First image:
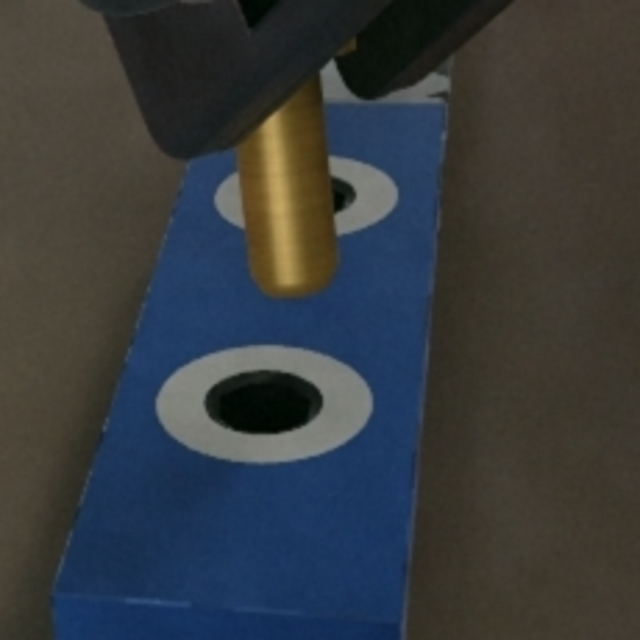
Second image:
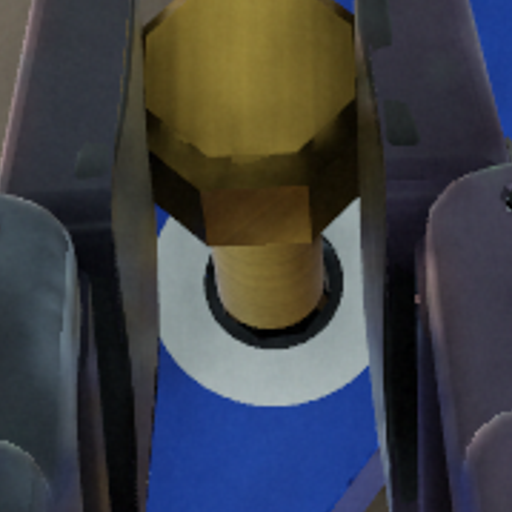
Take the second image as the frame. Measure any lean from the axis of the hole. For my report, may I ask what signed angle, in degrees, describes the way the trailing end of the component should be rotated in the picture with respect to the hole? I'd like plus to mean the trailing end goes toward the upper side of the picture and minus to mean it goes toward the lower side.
-12°

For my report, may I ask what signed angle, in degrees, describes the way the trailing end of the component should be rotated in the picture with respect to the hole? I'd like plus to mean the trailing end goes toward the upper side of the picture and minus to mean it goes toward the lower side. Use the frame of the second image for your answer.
-12°

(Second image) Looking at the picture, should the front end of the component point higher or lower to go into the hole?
higher

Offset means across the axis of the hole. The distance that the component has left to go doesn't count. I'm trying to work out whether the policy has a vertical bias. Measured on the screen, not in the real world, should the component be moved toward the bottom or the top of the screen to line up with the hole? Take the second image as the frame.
Top
